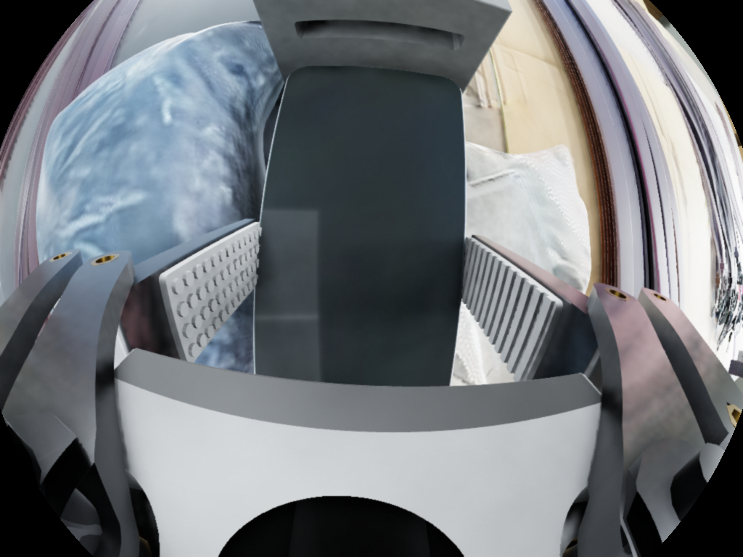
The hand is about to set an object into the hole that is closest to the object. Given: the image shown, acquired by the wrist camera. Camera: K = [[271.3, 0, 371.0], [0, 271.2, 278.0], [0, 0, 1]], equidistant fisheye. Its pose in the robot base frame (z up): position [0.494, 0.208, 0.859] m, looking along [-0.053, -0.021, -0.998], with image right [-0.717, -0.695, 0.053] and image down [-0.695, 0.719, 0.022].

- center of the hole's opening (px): x=379, y=30
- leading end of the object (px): x=375, y=72
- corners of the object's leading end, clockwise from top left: x=298, y=64, x=453, y=77, x=447, y=88, x=301, y=76
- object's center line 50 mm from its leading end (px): x=366, y=171
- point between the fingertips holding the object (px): x=363, y=250
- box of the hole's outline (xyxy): [293, 21, 465, 51]
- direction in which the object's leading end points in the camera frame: [0.07, -1.00, -0.02]
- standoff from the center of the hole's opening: 23 mm
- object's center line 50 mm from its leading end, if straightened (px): x=367, y=171
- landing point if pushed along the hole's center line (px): x=378, y=40
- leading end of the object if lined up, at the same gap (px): x=376, y=61
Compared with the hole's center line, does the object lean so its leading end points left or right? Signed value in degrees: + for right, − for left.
0
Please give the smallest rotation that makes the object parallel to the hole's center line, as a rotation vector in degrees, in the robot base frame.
[0, 0, 0]
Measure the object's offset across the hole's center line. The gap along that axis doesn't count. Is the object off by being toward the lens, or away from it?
Away from the lens, 7 mm.
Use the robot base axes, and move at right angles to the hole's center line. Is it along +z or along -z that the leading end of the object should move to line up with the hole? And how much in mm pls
+z, 7 mm
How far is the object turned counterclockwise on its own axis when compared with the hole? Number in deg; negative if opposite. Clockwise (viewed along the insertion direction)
0
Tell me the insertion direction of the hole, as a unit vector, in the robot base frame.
[0.65, -0.76, 0.00]
